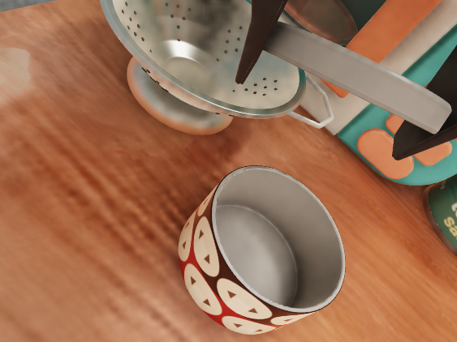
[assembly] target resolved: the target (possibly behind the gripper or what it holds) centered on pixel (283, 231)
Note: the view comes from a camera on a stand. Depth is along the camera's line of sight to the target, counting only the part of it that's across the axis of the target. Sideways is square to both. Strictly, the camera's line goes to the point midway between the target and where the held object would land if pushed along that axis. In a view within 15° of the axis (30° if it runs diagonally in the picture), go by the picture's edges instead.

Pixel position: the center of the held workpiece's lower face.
[344, 90]

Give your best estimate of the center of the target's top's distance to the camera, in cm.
14.7 cm

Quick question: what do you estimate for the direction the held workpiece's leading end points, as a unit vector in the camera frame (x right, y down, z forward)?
[-0.41, 0.84, 0.35]

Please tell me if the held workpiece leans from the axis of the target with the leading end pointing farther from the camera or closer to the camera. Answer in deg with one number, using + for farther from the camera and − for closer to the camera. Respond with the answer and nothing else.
-22

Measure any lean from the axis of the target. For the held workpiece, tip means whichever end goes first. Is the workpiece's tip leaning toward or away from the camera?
It's leaning toward the camera.

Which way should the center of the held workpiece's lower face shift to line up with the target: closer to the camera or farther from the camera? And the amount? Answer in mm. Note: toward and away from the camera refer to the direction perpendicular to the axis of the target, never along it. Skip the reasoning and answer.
closer, 23 mm

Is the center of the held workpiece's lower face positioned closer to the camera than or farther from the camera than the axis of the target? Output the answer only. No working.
farther

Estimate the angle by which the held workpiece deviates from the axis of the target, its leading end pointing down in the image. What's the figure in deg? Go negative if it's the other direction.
19

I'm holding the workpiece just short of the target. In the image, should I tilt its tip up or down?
Up

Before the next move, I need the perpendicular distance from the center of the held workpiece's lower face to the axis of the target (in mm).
34 mm
